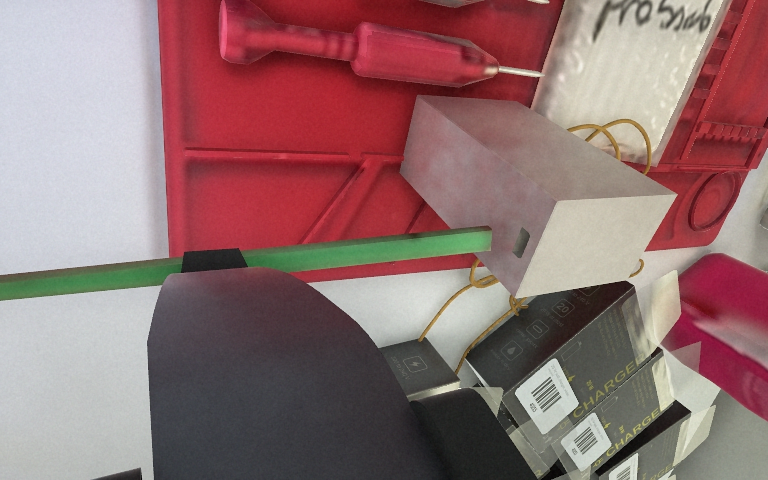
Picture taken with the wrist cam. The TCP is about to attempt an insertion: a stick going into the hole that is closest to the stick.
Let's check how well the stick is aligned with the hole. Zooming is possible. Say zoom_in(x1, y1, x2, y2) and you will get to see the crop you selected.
zoom_in(380, 170, 530, 320)
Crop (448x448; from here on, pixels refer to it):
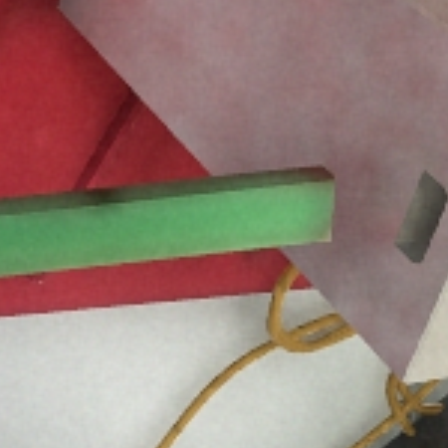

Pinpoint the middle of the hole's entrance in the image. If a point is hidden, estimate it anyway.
(421, 219)

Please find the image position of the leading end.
(334, 207)

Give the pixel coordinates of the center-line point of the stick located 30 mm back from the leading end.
(42, 237)

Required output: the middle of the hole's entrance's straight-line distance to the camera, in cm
13.2 cm

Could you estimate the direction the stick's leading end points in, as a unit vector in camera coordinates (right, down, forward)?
[0.90, -0.08, 0.43]

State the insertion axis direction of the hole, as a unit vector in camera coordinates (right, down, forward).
[0.90, -0.08, 0.43]

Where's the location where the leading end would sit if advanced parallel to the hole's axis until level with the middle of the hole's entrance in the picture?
(379, 203)

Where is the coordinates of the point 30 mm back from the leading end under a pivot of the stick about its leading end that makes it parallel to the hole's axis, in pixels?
(42, 235)

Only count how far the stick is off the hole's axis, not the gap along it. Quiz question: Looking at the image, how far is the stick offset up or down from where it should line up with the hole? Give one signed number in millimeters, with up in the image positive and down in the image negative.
+1.9 mm

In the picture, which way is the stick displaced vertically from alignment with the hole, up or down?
Up

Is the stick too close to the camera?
No.

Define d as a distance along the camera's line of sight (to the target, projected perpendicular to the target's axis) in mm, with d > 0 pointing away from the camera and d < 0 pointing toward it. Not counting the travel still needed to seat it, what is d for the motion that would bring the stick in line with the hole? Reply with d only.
-5.4

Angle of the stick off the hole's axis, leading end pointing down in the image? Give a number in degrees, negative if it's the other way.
0

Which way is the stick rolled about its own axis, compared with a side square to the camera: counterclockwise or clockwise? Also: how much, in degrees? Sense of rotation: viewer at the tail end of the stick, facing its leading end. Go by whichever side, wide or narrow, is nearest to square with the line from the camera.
clockwise, 33°

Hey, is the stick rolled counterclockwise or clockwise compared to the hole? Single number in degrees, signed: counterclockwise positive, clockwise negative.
5
